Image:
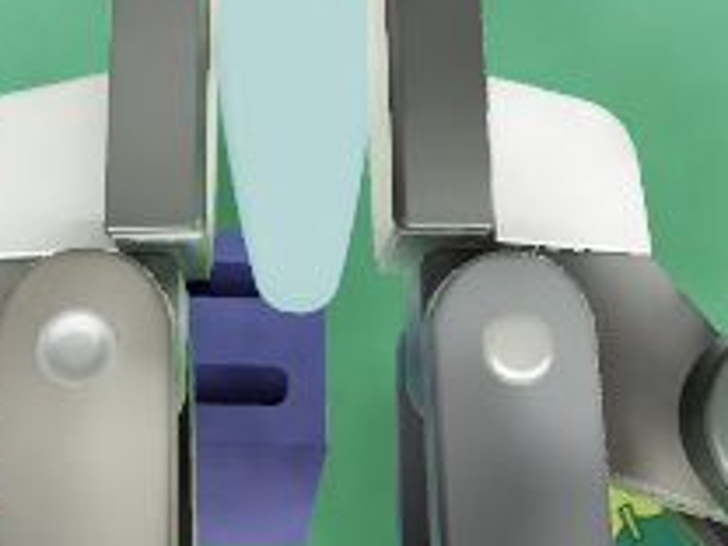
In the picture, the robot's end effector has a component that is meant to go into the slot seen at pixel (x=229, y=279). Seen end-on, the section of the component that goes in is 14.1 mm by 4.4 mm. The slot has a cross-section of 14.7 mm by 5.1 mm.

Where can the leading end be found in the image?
(297, 306)
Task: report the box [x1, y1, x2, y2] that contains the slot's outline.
[169, 260, 288, 299]
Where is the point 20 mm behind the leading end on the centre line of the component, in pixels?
(297, 198)
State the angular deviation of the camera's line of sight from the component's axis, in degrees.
35
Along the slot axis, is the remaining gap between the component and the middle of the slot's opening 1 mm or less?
No
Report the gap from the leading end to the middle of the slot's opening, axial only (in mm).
4.7
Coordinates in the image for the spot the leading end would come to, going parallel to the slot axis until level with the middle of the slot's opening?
(293, 326)
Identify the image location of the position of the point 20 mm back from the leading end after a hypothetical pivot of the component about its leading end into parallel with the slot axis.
(314, 210)
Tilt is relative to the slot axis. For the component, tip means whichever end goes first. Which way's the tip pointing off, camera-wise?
Toward the camera.
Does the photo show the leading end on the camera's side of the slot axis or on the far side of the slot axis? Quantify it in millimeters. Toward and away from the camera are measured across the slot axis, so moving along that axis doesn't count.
5.3 mm to the camera's side
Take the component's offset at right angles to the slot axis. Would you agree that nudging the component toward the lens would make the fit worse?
Yes
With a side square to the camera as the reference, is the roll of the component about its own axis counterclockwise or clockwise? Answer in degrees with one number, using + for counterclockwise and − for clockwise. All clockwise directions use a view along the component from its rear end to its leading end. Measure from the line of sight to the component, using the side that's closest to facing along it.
-2
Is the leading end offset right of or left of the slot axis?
Right
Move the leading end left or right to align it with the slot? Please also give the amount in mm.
8.6 mm left
